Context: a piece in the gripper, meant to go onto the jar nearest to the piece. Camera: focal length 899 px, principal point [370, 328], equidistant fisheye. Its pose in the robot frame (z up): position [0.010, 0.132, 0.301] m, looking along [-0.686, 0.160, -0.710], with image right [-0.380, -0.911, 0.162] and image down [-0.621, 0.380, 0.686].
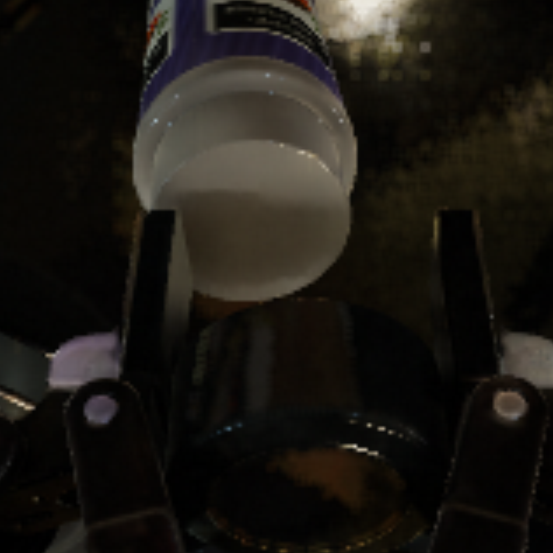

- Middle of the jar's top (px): [250, 226]
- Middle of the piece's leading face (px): [306, 391]
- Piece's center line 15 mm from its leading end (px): [307, 466]
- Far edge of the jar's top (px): [261, 302]
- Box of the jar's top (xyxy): [150, 140, 351, 302]
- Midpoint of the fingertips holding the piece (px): [307, 235]
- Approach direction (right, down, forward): [-0.16, -0.69, 0.71]
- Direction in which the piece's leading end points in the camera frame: [-0.06, -0.74, 0.68]
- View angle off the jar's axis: 37°
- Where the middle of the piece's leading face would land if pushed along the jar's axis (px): [285, 253]

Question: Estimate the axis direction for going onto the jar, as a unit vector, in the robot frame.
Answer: [0.00, 0.00, -1.00]

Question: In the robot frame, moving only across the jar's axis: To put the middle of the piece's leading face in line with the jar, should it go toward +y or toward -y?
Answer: +y

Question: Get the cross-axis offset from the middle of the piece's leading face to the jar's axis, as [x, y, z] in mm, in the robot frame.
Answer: [9.3, 2.9, 0.0]

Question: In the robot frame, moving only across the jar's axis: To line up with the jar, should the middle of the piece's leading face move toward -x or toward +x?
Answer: +x

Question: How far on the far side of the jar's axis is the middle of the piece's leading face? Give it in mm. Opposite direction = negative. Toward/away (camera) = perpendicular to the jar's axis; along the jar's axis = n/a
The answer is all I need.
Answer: 7.6

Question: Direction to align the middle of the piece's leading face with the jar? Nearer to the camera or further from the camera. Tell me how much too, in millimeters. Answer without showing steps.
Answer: 7.6 mm nearer

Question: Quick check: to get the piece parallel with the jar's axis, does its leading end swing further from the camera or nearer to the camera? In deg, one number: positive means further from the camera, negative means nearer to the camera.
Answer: 3

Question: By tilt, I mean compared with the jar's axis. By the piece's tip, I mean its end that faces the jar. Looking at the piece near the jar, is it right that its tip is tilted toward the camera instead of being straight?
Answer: Yes
